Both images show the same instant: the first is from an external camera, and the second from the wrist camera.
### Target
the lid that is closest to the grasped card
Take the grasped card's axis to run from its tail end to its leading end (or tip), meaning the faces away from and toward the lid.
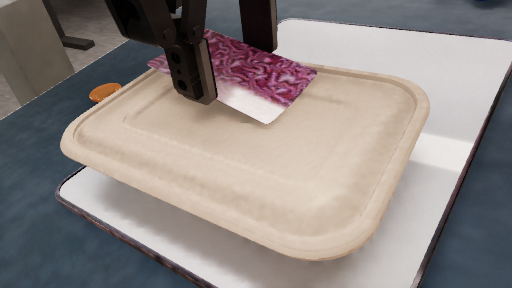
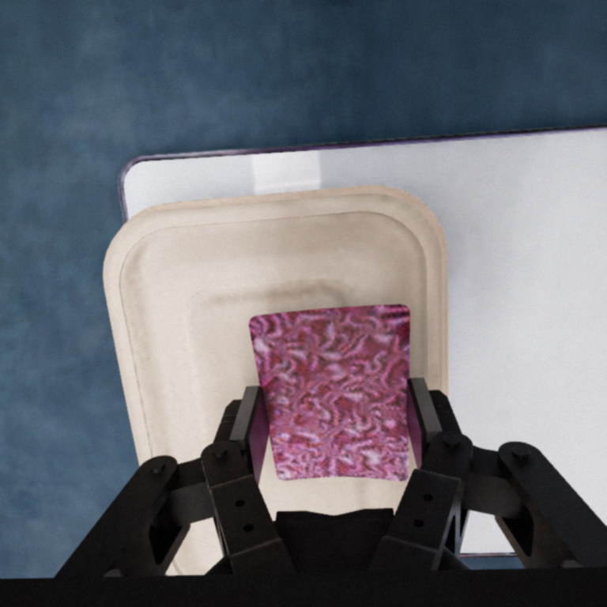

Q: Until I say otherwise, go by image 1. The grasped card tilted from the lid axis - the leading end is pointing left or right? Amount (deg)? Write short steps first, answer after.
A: Leading end at [234, 71]
10 mm back along its center line: [234, 57]
If it were straight, that would be at [230, 56]
The difference has a component of 3.2 px right
At about 1.7 px/mm, that's 3.2 / 1.7 = 1.9 mm
Its tail end leans asin(1.9 / 10) = 11° that way, so its leading end points left
Final answer: left, 11°
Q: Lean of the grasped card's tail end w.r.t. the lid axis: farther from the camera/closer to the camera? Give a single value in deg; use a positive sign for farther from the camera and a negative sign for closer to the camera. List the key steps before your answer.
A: Leading end at [234, 71]
10 mm back along its center line: [234, 57]
If it were straight, that would be at [230, 56]
The difference has a component of 1.2 px closer to the camera
At about 0.73 px/mm, that's 1.2 / 0.73 = 1.6 mm
Its tail end leans asin(1.6 / 10) = 9° that way, so its leading end points farther from the camera
Final answer: -9
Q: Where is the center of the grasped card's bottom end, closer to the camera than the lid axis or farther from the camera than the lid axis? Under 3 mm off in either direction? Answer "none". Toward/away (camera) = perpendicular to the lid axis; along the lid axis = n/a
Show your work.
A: Image 1: leading end at [234, 71], lid at [236, 115]
Image 2: leading end at [339, 401], lid at [283, 430]
Let g be the gap along the axis, d the offset away from image 1's camera, and s the offset to the right in image 1
s ≈ 3.9 mm
In image 1 it looks 26.1 mm out along the axis: 0.84 g + 0.54 d - 0.01 s = 26.1
In image 2 it looks -15.1 mm out along the axis: 0.52 g - 0.73 d + 0.45 s = -15.1
Solving: g = 11.2 mm, d = 31.0 mm
Final answer: farther
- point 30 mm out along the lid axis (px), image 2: [275, 472]
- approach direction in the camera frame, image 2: [0.07, -0.29, 0.95]
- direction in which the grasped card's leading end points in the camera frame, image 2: [0.03, -0.52, 0.85]
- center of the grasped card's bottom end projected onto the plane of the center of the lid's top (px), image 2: [339, 388]
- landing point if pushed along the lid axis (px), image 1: [237, 87]
